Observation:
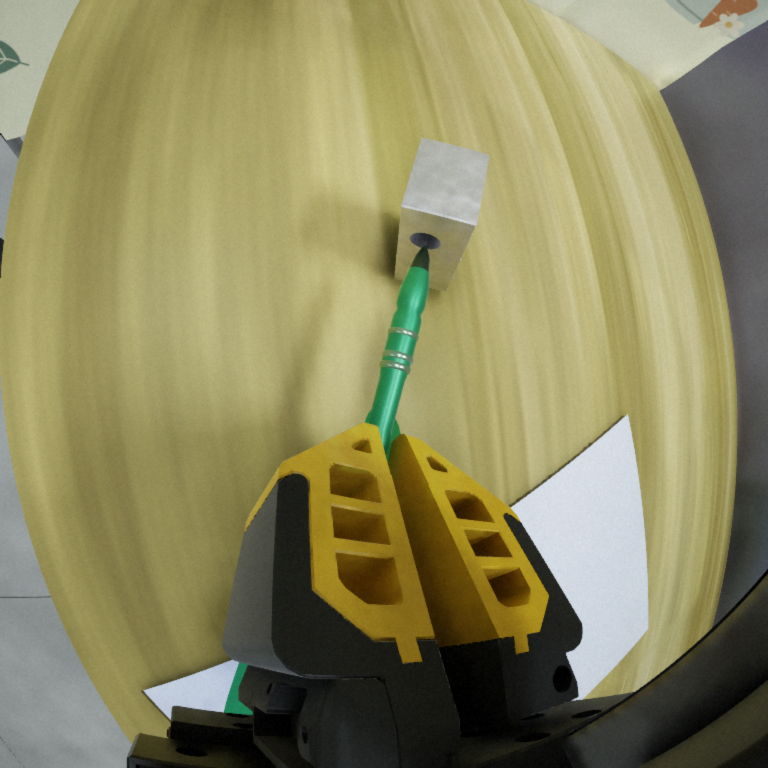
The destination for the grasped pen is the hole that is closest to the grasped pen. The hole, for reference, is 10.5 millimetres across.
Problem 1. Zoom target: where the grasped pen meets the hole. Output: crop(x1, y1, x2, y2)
crop(350, 180, 520, 350)
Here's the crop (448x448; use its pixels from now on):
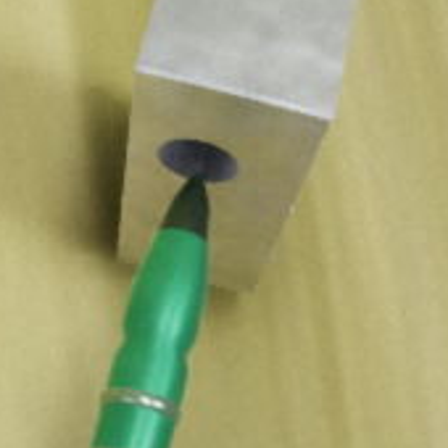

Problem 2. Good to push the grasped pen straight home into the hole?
No. Shift the grasped pen 4 mm to the far side. Then guide it straight in.

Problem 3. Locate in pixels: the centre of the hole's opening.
[198, 161]

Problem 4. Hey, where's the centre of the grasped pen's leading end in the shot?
[197, 177]

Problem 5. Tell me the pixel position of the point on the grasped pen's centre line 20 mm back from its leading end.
[160, 326]

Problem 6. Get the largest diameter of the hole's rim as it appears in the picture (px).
84 px

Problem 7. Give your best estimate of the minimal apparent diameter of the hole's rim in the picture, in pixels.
40 px

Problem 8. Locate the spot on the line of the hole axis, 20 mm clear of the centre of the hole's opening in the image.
[162, 303]

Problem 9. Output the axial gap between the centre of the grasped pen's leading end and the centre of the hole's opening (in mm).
4 mm

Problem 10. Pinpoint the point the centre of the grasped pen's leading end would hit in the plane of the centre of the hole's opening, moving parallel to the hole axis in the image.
[204, 147]

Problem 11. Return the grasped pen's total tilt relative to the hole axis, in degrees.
0°
